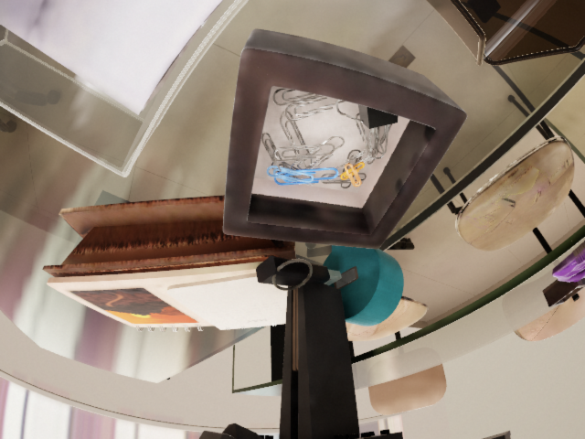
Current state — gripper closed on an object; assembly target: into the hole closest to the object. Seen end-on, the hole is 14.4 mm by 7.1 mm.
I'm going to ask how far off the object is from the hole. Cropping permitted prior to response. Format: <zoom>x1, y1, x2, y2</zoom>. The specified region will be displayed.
<zoom>260, 200, 380, 320</zoom>
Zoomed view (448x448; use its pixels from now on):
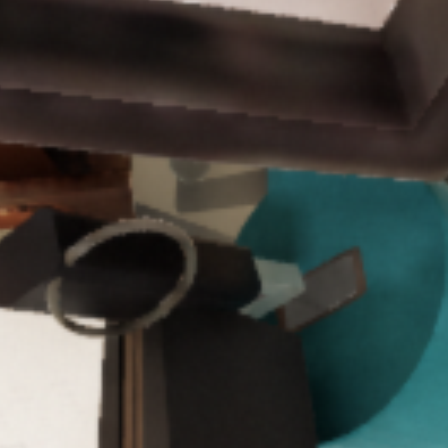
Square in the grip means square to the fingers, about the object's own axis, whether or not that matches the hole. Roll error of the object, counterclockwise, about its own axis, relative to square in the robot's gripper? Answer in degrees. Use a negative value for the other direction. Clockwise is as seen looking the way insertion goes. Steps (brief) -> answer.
Across its leading end, its midline runs from [268, 280] to [276, 308]
Square in the fingers, that would run from [268, 281] to [276, 307]
So it's rolled about 1° clockwise
Final answer: -1
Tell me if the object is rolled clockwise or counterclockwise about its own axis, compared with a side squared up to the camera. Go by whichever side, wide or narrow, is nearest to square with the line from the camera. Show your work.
Across its leading end, its midline runs from [268, 280] to [276, 308]
Square to the camera, that would run from [274, 279] to [270, 309]
So it's rolled about 31° counterclockwise
Final answer: Counterclockwise
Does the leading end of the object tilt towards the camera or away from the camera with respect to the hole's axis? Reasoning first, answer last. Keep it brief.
Leading end at [272, 294]
30 mm back along its center line: [125, 275]
If it were straight, that would be at [117, 233]
The difference has a component of 19.4 px towards the camera
At about 4.31 px/mm, that's 19.4 / 4.31 = 4.5 mm
Its rear end leans asin(4.5 / 30) = 9° that way, so its leading end points away from the camera
Final answer: Away
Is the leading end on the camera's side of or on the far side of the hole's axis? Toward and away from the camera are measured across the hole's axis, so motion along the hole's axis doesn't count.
Far side
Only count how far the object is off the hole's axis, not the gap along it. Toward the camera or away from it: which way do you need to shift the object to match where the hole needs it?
Toward
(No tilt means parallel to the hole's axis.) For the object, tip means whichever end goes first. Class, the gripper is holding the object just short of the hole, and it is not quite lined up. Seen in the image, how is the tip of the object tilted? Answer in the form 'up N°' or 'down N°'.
up 9°
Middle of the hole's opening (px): [318, 292]
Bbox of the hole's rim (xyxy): [281, 252, 358, 332]
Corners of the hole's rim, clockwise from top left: [281, 291], [351, 252], [358, 293], [287, 332]
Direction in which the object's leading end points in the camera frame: [0.73, 0.23, 0.64]
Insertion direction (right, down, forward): [0.77, 0.39, 0.50]
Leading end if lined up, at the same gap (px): [291, 281]
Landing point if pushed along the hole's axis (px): [299, 304]
